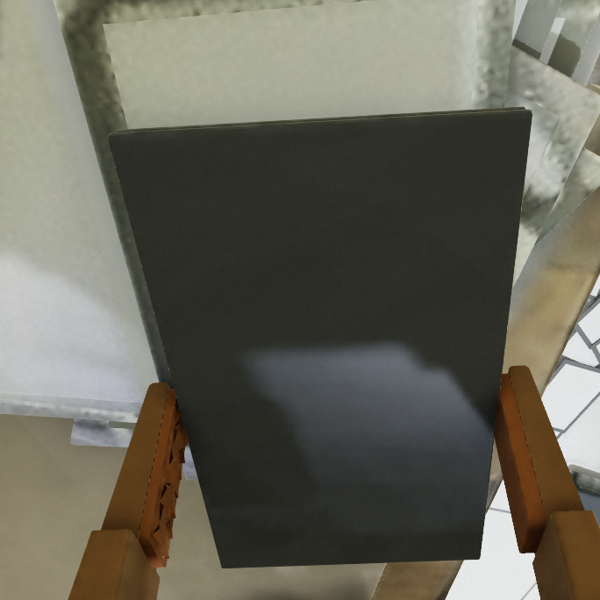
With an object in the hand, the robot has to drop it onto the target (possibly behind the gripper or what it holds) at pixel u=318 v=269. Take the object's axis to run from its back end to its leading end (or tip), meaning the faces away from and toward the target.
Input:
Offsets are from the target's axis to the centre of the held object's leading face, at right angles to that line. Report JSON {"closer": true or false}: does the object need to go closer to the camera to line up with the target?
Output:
{"closer": true}
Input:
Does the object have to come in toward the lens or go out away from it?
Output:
in
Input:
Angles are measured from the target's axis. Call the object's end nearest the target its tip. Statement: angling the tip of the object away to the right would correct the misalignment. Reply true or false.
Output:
false
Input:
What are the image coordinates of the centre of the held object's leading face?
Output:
[337, 389]
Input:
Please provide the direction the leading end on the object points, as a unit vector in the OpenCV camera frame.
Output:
[0.00, -0.59, 0.81]
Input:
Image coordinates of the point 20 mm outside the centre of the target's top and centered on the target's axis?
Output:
[329, 315]
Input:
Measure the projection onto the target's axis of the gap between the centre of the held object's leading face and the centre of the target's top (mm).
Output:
24.9 mm
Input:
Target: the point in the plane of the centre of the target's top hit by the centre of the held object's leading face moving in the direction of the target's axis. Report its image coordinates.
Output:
[324, 324]
